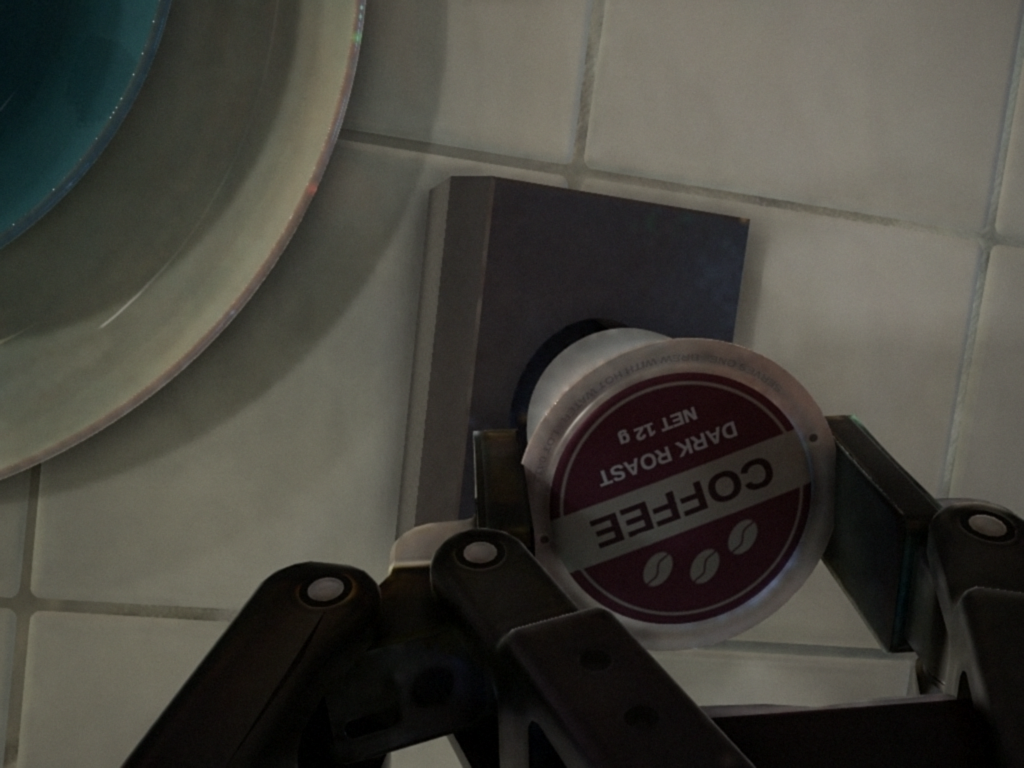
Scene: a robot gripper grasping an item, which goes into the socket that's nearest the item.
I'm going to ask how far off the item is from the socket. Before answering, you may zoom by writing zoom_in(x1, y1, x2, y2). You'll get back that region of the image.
zoom_in(454, 110, 1024, 680)
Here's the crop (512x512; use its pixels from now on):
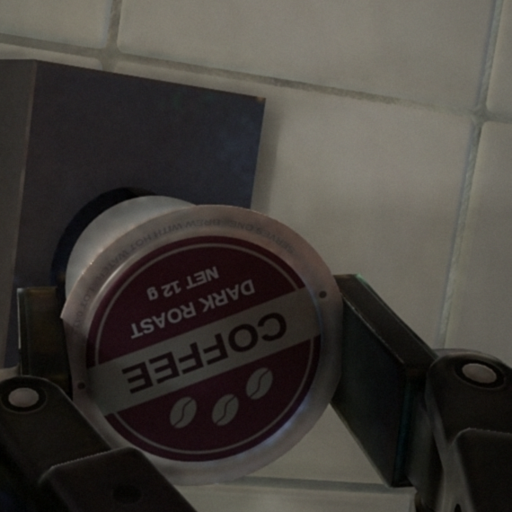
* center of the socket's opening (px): (123, 274)
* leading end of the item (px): (149, 278)
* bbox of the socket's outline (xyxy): [49, 187, 189, 360]
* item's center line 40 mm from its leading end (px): (195, 340)
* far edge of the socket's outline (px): (184, 293)
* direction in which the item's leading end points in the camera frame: [-0.10, -0.24, 0.97]
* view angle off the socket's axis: 39.8°
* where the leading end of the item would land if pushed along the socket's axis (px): (124, 270)
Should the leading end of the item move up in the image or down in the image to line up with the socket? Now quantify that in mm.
down, 1 mm
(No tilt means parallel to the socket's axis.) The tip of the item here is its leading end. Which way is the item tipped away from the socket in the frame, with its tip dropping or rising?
rising
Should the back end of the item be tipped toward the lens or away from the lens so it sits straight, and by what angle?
Away from the lens, 25.2°
